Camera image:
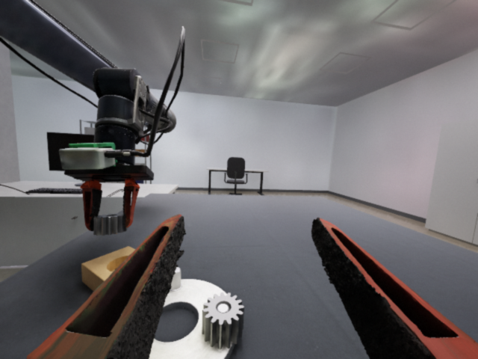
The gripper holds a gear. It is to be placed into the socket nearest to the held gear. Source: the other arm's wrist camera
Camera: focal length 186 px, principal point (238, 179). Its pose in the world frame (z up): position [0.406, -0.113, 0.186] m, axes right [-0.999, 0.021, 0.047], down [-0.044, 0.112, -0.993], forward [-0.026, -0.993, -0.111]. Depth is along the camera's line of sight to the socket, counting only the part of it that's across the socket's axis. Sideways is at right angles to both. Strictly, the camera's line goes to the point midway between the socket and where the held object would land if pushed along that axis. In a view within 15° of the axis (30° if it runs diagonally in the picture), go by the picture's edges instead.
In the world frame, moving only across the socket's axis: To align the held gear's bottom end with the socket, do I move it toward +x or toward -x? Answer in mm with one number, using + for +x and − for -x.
-30.5
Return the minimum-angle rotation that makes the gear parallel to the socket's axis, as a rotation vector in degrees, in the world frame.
[-8, -4, 0]
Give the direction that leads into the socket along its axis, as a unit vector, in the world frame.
[0.00, 0.00, -1.00]
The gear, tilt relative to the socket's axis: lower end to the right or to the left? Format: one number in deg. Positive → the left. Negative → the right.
2
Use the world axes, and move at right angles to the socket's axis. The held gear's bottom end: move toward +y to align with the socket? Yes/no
yes
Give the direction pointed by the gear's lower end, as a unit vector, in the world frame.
[-0.06, 0.15, -0.99]
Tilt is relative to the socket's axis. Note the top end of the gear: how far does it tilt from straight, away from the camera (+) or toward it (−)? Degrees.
9°
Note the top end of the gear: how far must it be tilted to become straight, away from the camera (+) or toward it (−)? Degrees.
-9°
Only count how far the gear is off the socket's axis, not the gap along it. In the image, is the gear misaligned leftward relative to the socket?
Yes
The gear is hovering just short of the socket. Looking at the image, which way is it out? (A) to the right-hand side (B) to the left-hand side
B
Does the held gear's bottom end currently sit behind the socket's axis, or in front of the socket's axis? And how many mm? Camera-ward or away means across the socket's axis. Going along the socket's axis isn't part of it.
Unclear from this view: somewhere between 25.0 mm behind and 38.0 mm behind. I'd look again from closer, or from another side.
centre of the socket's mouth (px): (124, 263)
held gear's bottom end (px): (111, 232)
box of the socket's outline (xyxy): [106, 255, 141, 271]
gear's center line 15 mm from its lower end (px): (111, 222)
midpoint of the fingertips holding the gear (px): (110, 229)
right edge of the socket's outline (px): (141, 259)
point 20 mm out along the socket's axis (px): (124, 249)
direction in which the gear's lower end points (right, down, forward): [0.02, 1.00, -0.03]
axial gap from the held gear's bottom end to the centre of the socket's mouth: 38.0 mm
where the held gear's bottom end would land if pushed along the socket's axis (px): (111, 255)
